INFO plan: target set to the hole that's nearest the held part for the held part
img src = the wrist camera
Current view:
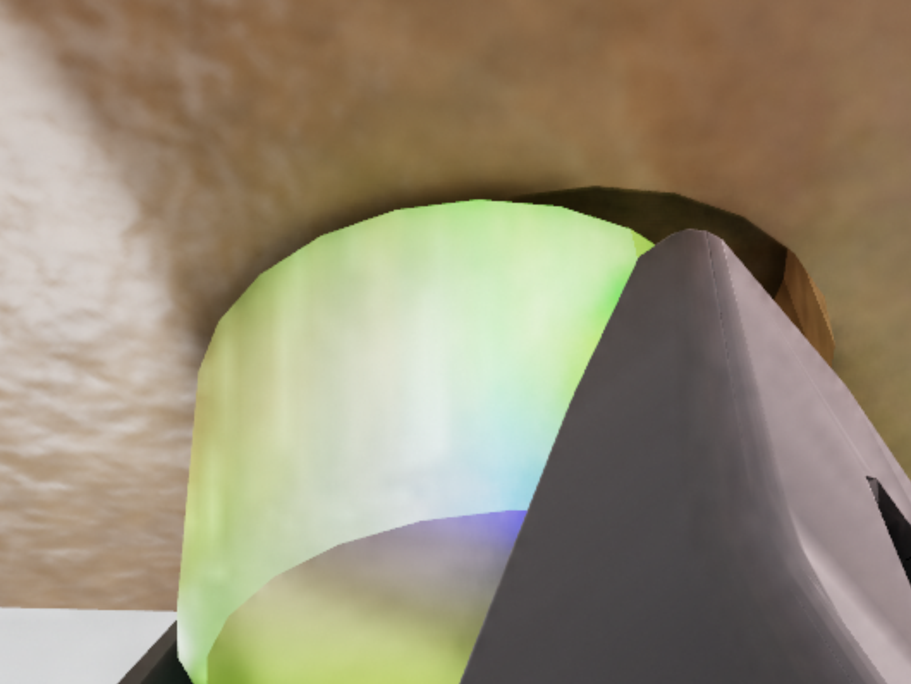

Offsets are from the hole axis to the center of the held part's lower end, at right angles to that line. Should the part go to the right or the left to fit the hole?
It should go to the right.

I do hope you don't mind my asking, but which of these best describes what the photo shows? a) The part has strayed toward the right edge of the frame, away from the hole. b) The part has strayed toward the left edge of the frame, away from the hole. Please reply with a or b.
b

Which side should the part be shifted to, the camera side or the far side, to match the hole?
The far side, 1.2 mm.

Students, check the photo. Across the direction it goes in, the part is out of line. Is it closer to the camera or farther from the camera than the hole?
Closer
